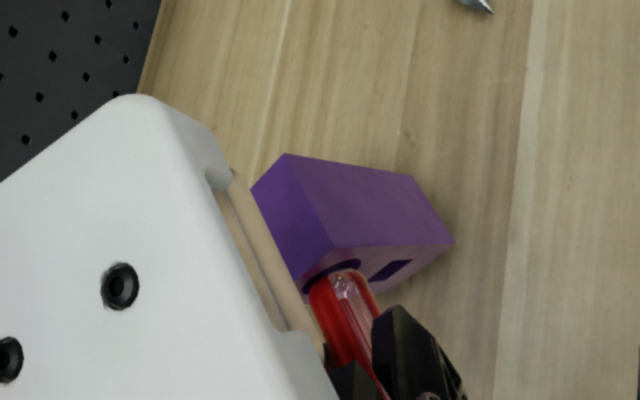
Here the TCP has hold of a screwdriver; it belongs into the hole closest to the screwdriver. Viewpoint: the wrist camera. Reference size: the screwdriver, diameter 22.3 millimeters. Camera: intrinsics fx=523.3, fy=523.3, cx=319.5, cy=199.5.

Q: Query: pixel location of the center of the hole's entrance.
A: (331, 277)
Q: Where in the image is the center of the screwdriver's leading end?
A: (331, 278)
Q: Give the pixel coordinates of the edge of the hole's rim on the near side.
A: (327, 268)
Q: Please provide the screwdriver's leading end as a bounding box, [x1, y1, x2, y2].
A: [308, 265, 354, 290]
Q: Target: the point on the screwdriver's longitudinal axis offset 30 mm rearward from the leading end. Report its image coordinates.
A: (367, 356)
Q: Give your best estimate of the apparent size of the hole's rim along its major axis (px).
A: 67 px
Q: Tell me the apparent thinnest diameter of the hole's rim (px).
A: 19 px
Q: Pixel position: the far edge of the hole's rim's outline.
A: (335, 285)
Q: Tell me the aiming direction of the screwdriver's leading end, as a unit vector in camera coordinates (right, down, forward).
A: [-0.39, -0.81, 0.43]
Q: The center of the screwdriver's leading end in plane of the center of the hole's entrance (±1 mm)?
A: yes
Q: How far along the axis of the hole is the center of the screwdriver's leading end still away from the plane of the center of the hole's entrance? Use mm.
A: 0.4 mm
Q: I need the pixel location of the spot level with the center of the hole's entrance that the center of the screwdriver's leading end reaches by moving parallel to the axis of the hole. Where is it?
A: (331, 277)
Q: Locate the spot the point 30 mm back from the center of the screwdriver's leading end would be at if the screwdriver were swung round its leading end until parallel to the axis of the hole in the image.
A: (371, 354)
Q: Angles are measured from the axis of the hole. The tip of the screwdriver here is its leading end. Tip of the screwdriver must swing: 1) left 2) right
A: 1
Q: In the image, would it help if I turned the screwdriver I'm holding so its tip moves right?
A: No
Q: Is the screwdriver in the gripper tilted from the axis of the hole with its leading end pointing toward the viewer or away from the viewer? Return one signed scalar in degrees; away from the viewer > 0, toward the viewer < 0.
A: 1.2
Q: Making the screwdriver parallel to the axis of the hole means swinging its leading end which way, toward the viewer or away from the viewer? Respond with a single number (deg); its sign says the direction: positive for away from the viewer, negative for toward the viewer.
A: -1.2
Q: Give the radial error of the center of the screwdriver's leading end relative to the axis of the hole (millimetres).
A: 0.2 mm
